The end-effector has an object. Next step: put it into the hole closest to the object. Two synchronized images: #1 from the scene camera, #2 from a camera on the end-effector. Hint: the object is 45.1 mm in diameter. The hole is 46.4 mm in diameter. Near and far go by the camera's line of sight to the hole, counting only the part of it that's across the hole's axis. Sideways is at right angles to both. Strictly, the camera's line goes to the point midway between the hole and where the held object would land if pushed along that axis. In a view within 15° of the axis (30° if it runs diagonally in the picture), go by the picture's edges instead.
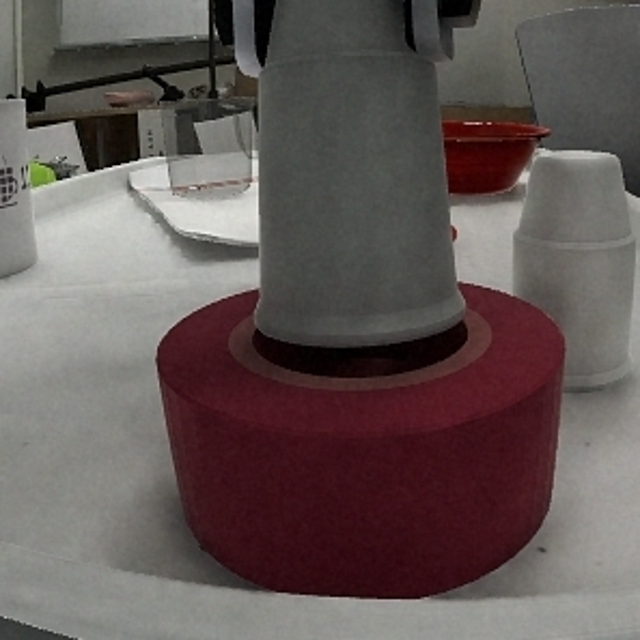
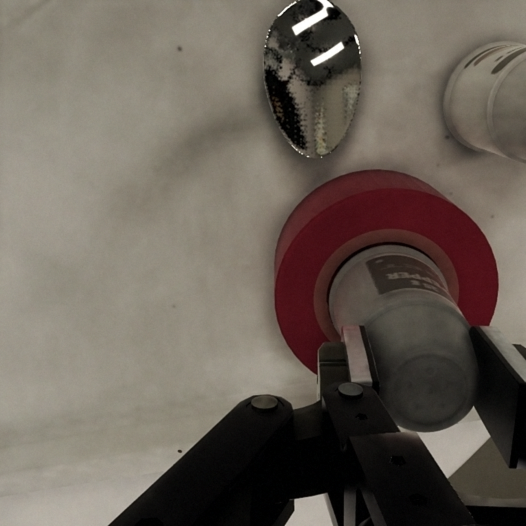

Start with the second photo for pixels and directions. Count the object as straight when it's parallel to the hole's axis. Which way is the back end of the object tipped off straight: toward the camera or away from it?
The back end is tipped toward the camera.
